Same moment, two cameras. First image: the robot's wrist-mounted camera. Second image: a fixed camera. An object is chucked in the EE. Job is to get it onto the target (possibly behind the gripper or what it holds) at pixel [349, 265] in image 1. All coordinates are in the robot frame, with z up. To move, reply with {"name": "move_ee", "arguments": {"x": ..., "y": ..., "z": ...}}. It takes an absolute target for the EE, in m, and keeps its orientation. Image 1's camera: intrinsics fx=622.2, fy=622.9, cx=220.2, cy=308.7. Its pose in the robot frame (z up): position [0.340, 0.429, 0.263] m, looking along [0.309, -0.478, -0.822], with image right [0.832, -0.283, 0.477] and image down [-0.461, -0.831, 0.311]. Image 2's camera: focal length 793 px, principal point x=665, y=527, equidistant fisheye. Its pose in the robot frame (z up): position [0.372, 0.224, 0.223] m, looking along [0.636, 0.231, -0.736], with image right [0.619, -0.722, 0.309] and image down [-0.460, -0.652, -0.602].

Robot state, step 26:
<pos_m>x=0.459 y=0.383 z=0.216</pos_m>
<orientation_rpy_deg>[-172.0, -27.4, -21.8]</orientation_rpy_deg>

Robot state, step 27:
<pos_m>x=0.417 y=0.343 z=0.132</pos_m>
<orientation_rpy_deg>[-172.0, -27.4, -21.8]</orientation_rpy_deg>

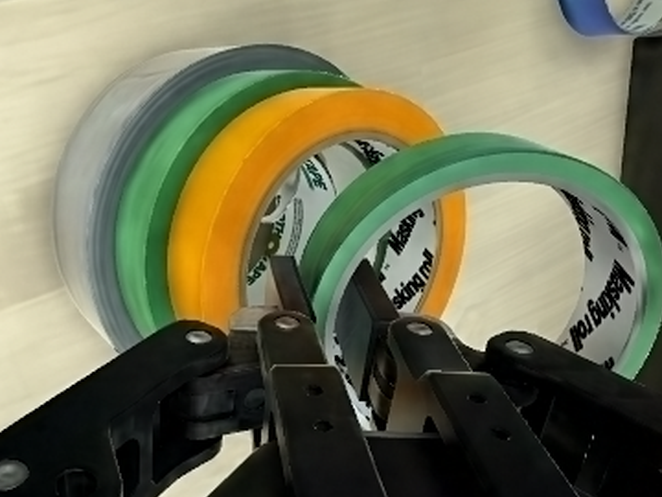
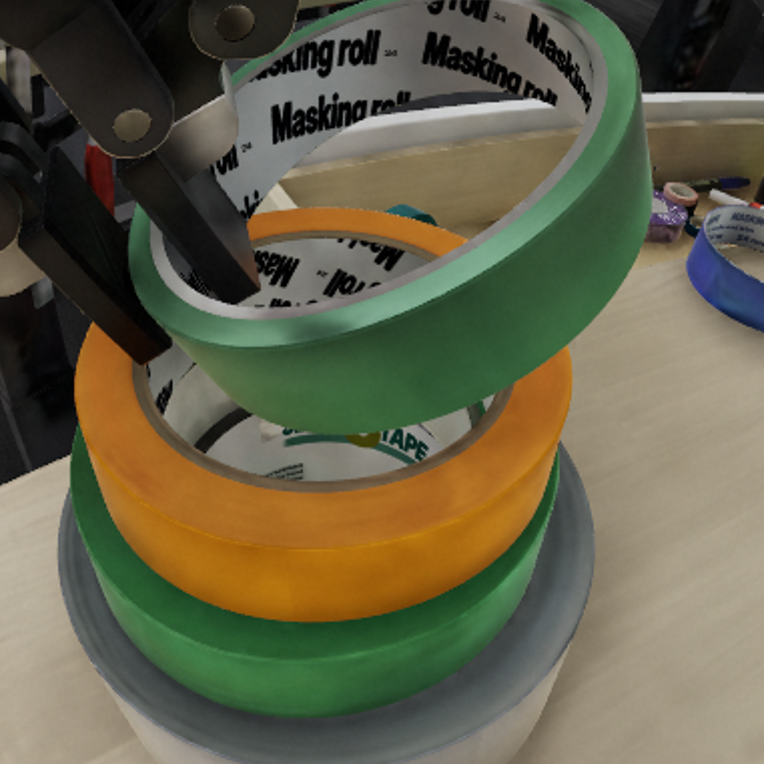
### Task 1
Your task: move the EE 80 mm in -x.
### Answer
{"name": "move_ee", "arguments": {"x": 0.337, "y": 0.343, "z": 0.132}}

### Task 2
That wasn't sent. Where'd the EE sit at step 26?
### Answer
x=0.459 y=0.383 z=0.216
